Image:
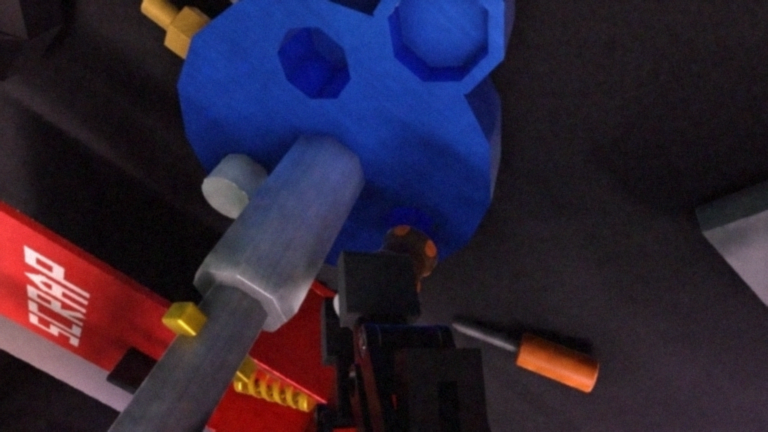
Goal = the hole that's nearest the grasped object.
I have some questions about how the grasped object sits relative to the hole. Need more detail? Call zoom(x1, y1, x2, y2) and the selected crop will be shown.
zoom(370, 180, 490, 300)
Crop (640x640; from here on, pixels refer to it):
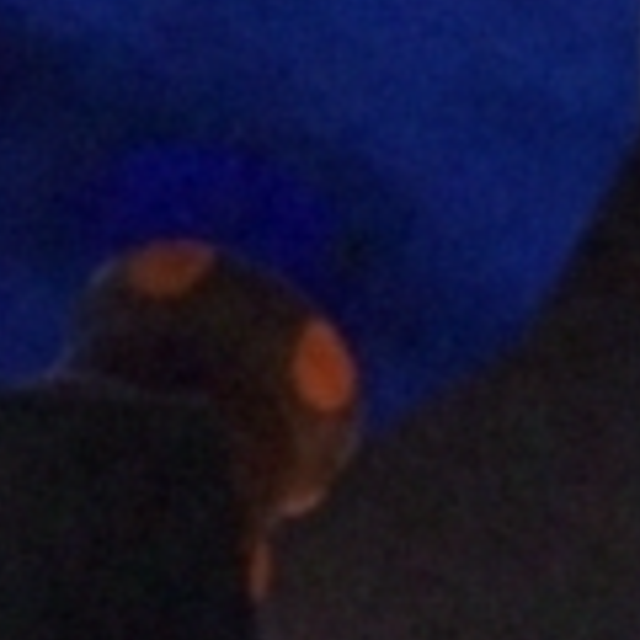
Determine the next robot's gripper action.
Tilt the grasped object's tail end 12.4° right, pivoting on its leading end. Move the grasped object 2.8 mm left. Then push it straight in.
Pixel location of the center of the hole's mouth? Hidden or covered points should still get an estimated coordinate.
[213, 261]
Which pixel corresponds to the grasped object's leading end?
[231, 351]
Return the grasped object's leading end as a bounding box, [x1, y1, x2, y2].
[97, 226, 372, 469]
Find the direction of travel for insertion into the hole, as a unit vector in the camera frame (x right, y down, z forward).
[0.30, -0.68, 0.67]
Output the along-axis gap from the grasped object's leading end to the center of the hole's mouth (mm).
6.3 mm
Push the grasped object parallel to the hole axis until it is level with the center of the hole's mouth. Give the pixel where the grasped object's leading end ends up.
[258, 276]
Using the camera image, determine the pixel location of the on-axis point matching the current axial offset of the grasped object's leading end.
[185, 336]
